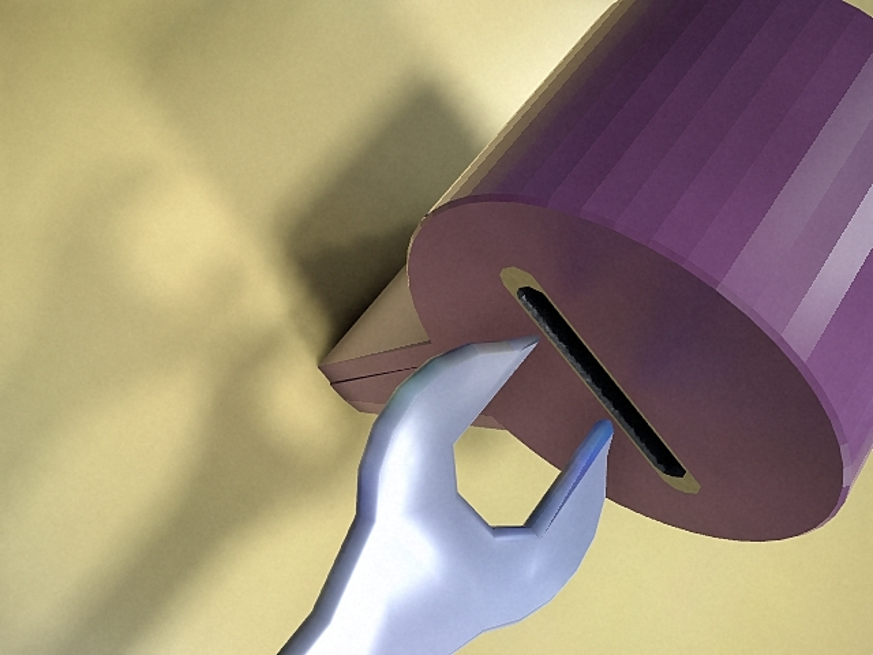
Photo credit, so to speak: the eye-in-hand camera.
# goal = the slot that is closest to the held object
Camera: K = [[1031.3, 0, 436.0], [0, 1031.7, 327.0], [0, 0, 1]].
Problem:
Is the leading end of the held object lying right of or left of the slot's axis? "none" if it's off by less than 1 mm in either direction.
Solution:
Left
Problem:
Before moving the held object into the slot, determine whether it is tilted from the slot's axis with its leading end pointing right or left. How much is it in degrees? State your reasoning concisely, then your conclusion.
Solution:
Leading end at [574, 378]
30 mm back along its center line: [406, 586]
If it were straight, that would be at [422, 592]
The difference has a component of 17.2 px left
At about 9.8 px/mm, that's 17.2 / 9.8 = 1.8 mm
Its rear end leans asin(1.8 / 30) = 3° that way, so its leading end points right
So: 3 degrees right
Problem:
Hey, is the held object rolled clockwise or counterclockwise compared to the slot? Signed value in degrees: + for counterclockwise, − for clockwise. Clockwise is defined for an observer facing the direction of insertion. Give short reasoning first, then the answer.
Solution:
Across its leading end, its midline runs from [534, 327] to [611, 426]
Matched to the slot, that would run from [532, 327] to [613, 427]
So it's rolled about 3° clockwise
So: -3
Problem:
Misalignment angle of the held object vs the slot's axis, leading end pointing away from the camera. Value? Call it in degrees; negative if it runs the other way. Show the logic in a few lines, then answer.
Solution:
If it were straight, the held object would be seen about 62° from end-on
It's seen about 68° from end-on
Its rear end leans 68 - 62 = 6° away from the camera, so its leading end points towards the camera
So: -6
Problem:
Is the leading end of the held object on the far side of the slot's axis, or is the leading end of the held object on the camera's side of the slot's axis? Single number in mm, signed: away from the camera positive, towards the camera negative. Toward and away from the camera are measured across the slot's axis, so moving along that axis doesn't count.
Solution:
-4.0
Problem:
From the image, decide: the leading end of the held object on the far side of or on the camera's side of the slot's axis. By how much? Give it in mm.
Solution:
4.0 mm to the camera's side
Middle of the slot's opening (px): [603, 386]
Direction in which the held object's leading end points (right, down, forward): [0.63, -0.71, 0.33]
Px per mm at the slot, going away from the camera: 4.0
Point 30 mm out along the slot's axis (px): [462, 592]
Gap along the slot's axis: 3.5 mm
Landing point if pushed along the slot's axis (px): [589, 356]
